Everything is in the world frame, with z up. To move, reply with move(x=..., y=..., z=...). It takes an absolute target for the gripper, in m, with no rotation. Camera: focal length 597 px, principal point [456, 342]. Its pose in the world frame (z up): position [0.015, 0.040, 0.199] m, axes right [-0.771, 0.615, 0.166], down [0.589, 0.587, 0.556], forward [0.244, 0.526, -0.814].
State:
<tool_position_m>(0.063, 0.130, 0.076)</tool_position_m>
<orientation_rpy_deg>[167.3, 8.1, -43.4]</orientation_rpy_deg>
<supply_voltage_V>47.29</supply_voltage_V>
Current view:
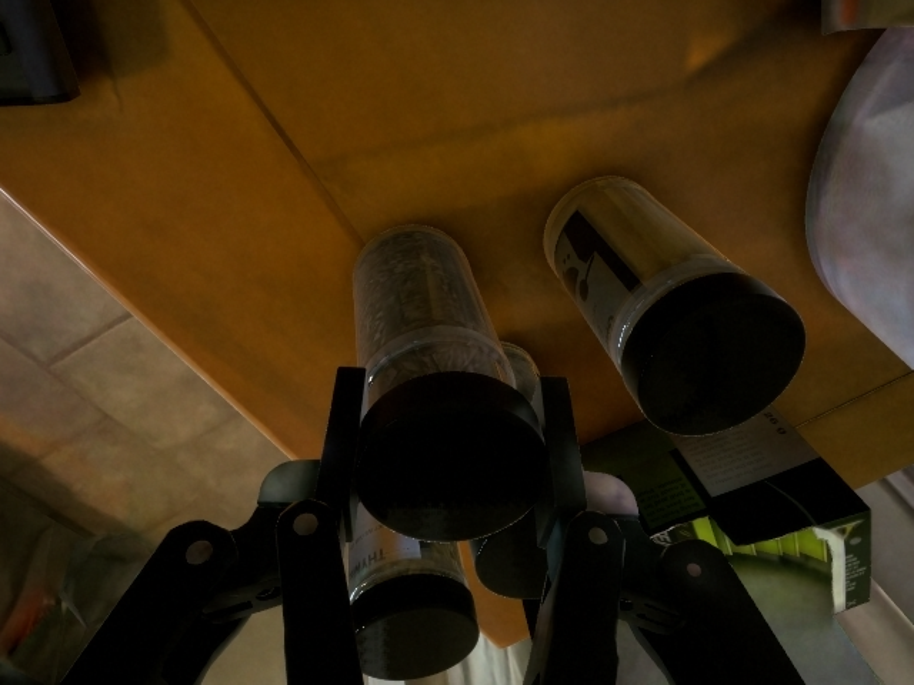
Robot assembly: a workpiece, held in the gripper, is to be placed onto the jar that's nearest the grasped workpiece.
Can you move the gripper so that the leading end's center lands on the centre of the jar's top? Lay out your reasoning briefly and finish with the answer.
Now at (0.063, 0.130, 0.076)
Move by (0.001, 0.002, -0.018)
x: 0.063 + 0.001 = 0.064
y: 0.130 + 0.002 = 0.132
z: 0.076 - 0.018 = 0.058
Answer: move(x=0.064, y=0.132, z=0.058)

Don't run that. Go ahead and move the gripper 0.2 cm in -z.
move(x=0.063, y=0.130, z=0.074)
